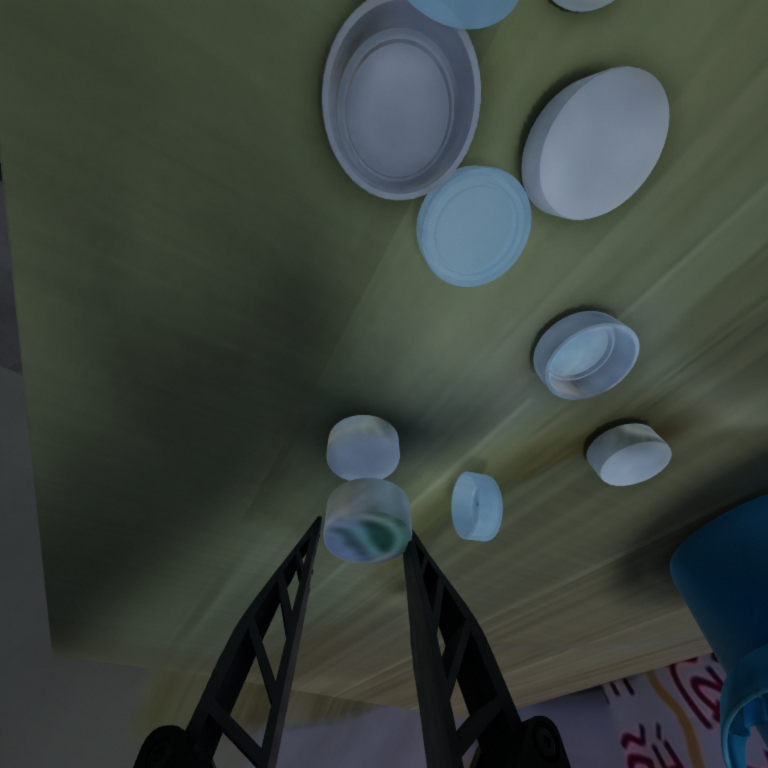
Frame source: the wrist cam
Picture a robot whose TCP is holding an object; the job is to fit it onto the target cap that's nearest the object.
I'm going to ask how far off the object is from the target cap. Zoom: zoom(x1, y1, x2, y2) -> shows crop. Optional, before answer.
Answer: zoom(300, 380, 470, 550)
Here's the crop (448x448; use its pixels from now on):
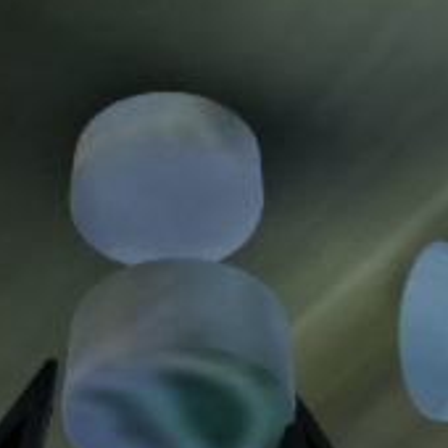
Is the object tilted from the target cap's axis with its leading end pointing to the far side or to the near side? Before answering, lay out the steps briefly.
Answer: Leading end at (180, 331)
10 mm back along its center line: (179, 391)
If it were straight, that would be at (179, 394)
The difference has a component of 2.7 px to the near side
At about 3.93 px/mm, that's 2.7 / 3.93 = 0.7 mm
Its rear end leans asin(0.7 / 10) = 4° that way, so its leading end points to the far side
Answer: Far side
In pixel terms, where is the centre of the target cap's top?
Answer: (166, 212)
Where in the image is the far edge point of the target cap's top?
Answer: (164, 274)
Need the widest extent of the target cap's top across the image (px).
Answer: 193
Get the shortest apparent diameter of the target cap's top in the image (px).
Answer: 131
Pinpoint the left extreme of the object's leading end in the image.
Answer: (72, 330)
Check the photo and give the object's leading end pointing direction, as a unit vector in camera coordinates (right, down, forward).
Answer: [-0.03, -0.51, 0.86]
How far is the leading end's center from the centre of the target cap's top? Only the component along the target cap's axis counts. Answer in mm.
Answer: 23.4 mm
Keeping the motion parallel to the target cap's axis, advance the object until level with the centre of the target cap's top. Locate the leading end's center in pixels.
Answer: (182, 213)
